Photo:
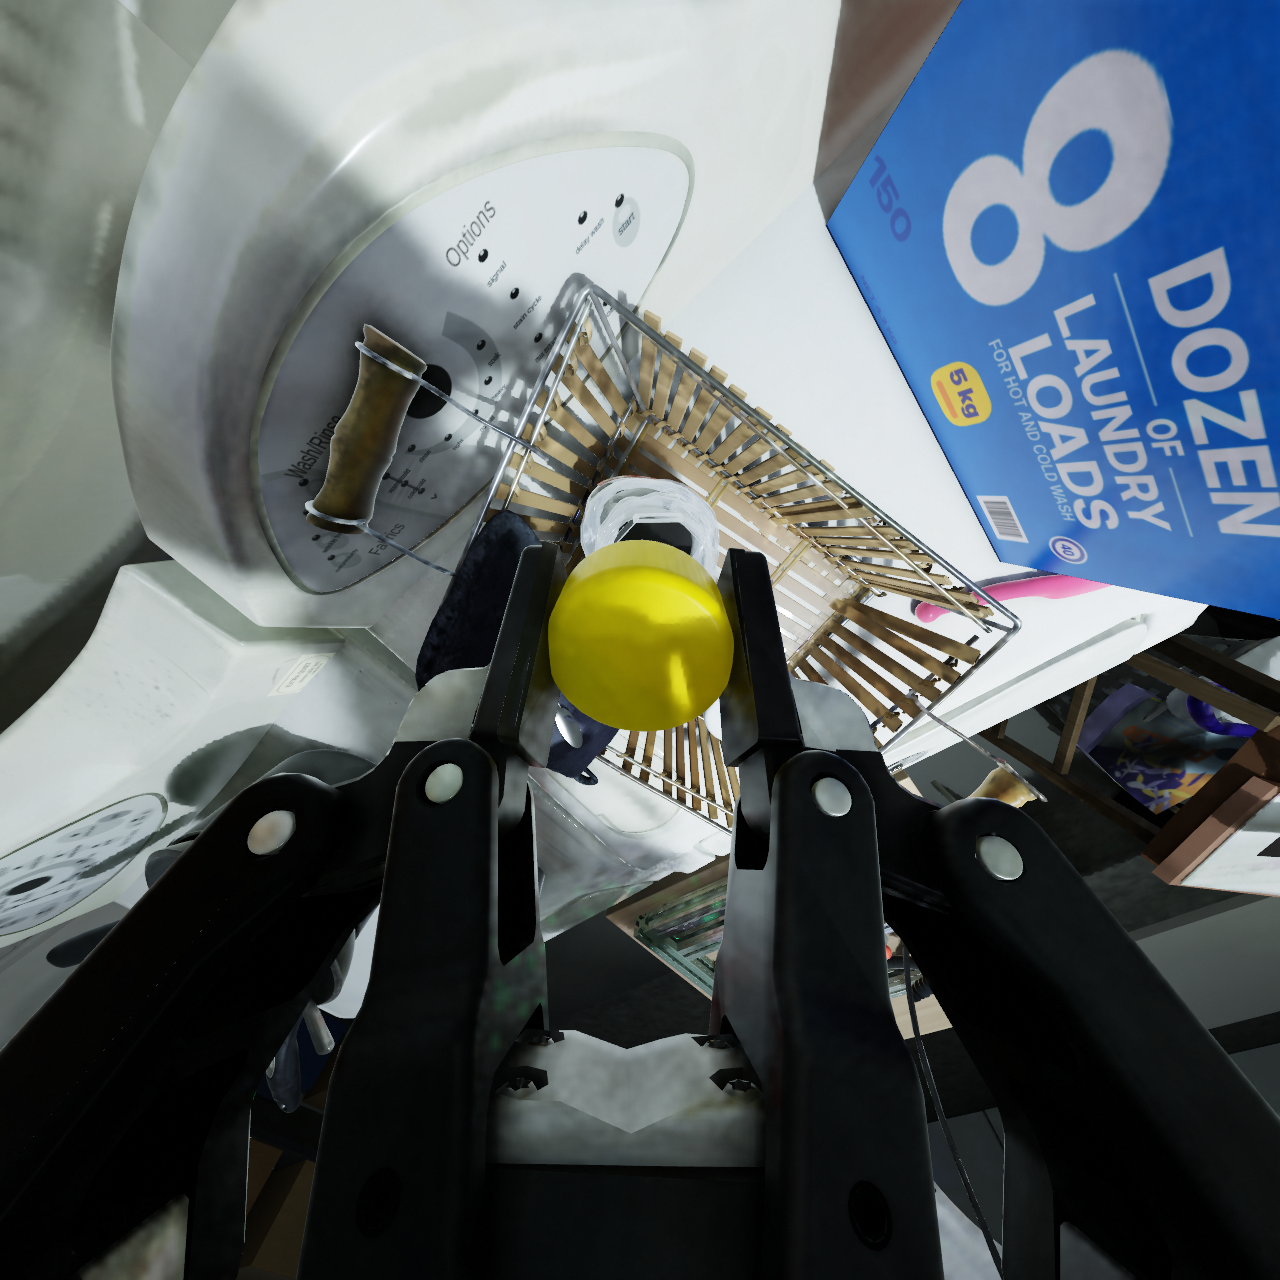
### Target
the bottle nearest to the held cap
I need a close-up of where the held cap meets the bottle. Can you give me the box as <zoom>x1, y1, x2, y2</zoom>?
<zoom>500, 470, 770, 740</zoom>
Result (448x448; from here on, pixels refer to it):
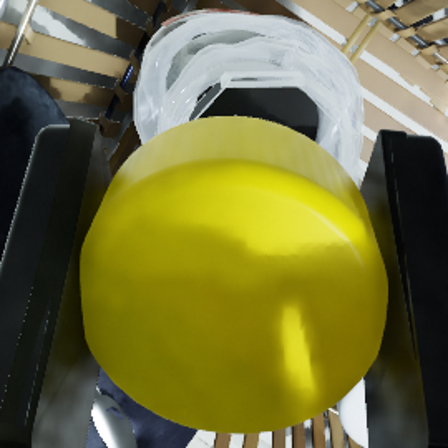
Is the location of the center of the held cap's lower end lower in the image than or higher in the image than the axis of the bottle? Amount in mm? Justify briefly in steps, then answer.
Leading end at (235, 251), bottle at (263, 177)
Gap along the axis ≈ 15.7 mm
Pushed straight on, it lands at (239, 217)
Its miss has a component of 40.6 px toward the bottom of the picture
Scale that way ≈ 6.44 px/mm
Offset = 40.6 / 6.44 = 6.3 mm
Answer: lower, 6.3 mm
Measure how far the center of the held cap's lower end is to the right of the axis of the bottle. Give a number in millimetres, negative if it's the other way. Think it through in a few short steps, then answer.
Leading end at (235, 251), bottle at (263, 177)
Gap along the axis ≈ 15.7 mm
Pushed straight on, it lands at (239, 217)
Its miss has a component of 23.8 px left
Scale that way ≈ 6.6 px/mm
Offset = 23.8 / 6.6 = 3.6 mm
Answer: -3.6
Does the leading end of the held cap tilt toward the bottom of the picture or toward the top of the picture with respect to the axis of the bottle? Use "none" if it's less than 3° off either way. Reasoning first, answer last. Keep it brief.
Leading end at (235, 251)
10 mm back along its center line: (233, 291)
If it were straight, that would be at (231, 281)
The difference has a component of 10.9 px toward the bottom of the picture
At about 7.97 px/mm, that's 10.9 / 7.97 = 1.4 mm
Its back end leans asin(1.4 / 10) = 8° that way, so its leading end points toward the top of the picture
Answer: up
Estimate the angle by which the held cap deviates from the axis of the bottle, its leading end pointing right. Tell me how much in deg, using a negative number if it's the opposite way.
-1
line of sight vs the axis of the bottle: 13°
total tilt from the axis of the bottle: 8°
